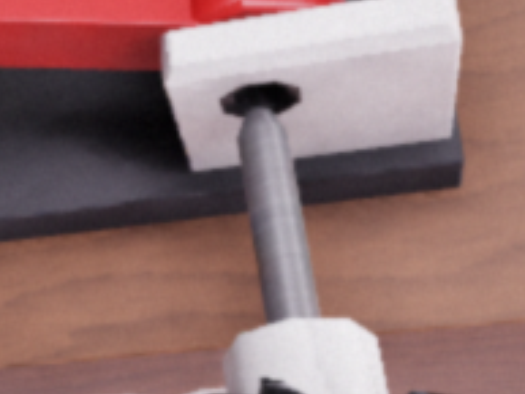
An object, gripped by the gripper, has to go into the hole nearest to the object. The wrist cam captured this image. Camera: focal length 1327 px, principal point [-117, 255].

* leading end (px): [258, 112]
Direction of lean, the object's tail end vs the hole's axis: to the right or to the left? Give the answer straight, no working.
right
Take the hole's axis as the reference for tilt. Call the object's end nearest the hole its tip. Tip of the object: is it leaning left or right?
Left.
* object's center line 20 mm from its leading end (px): [287, 287]
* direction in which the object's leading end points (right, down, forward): [-0.01, -0.89, 0.46]
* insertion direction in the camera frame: [0.00, -0.94, 0.35]
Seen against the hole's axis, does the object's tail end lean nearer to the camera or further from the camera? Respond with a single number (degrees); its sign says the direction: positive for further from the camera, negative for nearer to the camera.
-6.3
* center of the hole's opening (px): [260, 99]
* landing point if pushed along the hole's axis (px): [256, 101]
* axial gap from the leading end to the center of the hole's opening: 1.3 mm
